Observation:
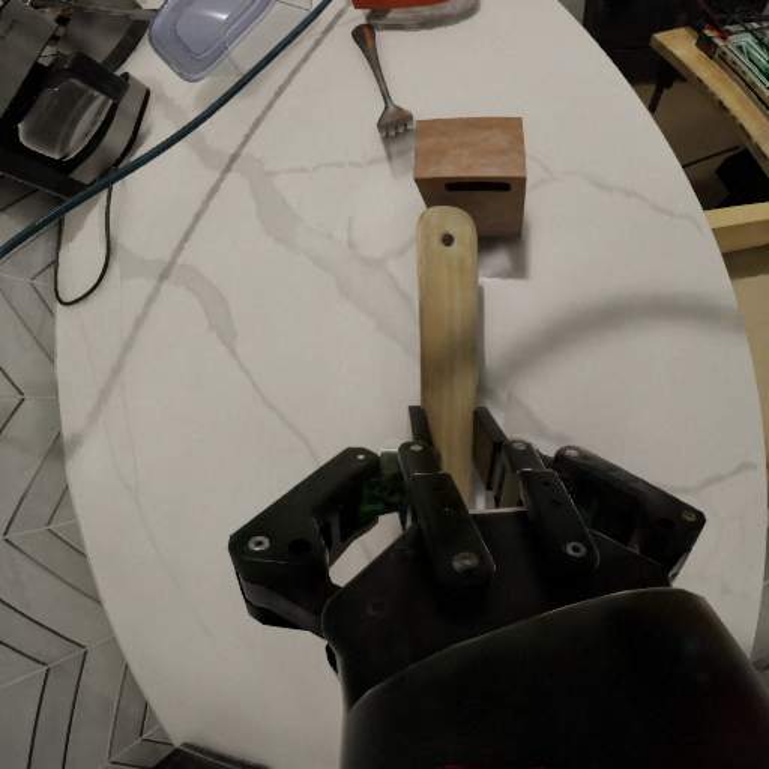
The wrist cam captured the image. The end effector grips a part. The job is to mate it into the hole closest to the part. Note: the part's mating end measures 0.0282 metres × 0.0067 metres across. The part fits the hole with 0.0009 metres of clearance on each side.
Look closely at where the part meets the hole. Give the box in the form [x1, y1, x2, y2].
[270, 140, 570, 440]
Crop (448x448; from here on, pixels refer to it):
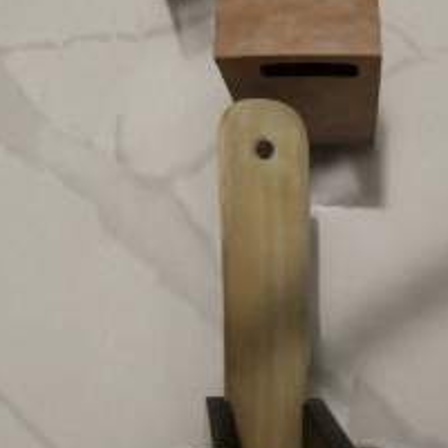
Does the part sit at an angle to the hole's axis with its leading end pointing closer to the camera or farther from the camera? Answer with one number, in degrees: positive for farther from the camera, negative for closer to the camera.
-4
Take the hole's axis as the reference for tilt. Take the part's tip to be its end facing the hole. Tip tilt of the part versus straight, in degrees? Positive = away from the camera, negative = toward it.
-4°
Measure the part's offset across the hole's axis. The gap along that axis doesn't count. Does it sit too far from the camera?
Yes.
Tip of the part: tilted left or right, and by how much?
Left by 4°
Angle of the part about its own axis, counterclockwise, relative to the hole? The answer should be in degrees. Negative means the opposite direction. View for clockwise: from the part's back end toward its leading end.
-19
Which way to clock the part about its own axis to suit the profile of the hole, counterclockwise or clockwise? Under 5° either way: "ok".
Counterclockwise
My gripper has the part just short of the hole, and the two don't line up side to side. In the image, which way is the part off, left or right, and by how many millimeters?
Left, 14.5 mm
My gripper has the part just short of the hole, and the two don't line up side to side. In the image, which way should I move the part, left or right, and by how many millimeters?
Right, 14.5 mm
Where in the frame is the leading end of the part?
(261, 100)
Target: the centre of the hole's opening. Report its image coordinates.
(309, 70)
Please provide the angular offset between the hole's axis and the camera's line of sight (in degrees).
59
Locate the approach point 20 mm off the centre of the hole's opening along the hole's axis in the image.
(308, 128)
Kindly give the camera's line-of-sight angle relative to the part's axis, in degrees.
66
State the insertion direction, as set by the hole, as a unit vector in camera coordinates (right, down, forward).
[0.08, -1.00, 0.00]
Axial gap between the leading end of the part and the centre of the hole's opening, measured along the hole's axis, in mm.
6.4 mm
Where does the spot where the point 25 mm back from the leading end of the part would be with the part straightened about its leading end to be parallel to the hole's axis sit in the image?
(258, 173)
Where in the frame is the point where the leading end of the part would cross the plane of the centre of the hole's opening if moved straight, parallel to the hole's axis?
(261, 83)
